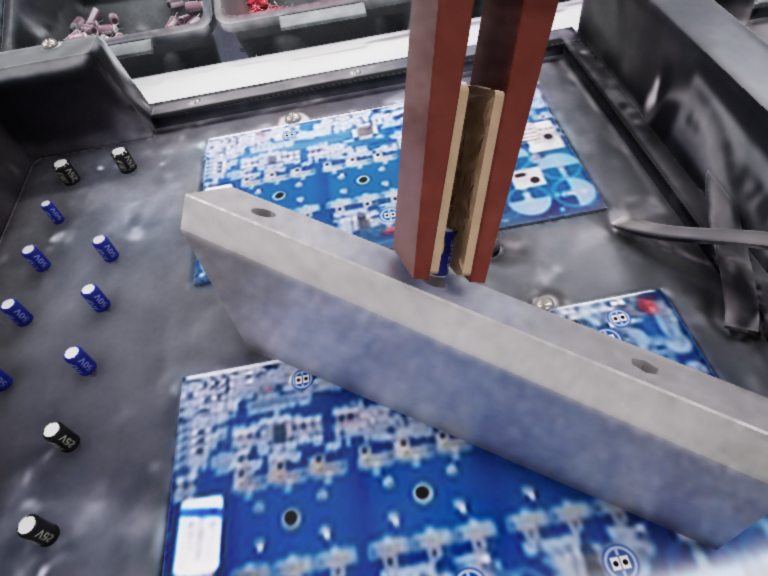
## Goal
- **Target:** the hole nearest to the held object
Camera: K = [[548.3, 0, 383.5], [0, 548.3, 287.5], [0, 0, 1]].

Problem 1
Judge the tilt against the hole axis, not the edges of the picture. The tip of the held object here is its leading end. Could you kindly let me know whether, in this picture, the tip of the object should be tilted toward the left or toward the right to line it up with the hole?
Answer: The tip should be tilted toward the left.
